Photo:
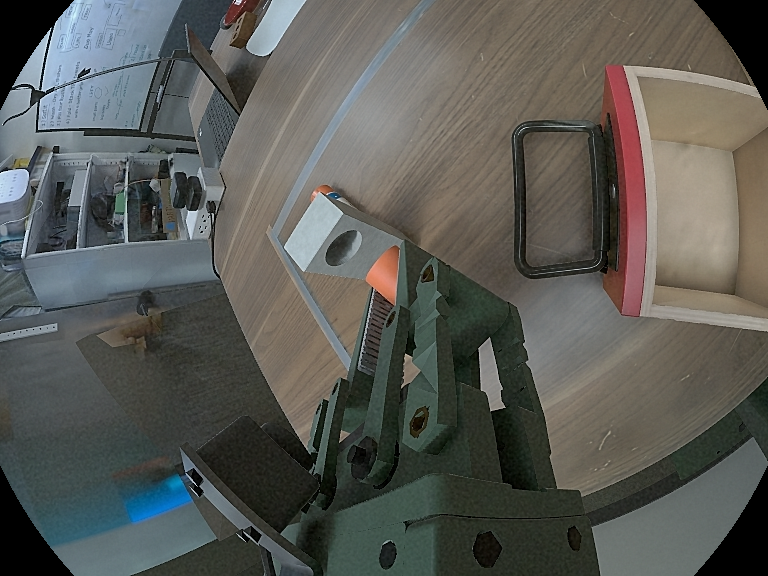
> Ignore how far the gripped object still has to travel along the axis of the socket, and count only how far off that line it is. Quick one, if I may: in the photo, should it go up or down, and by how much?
Down, 9.5 mm

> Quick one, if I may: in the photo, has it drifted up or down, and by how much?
Up, 9.5 mm

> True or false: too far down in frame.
False

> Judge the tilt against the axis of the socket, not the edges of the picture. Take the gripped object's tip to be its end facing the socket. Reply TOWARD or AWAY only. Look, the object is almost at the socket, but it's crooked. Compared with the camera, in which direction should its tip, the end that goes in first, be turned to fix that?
AWAY

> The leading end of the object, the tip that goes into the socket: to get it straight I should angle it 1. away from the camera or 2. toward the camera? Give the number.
1

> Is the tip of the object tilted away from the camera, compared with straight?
No
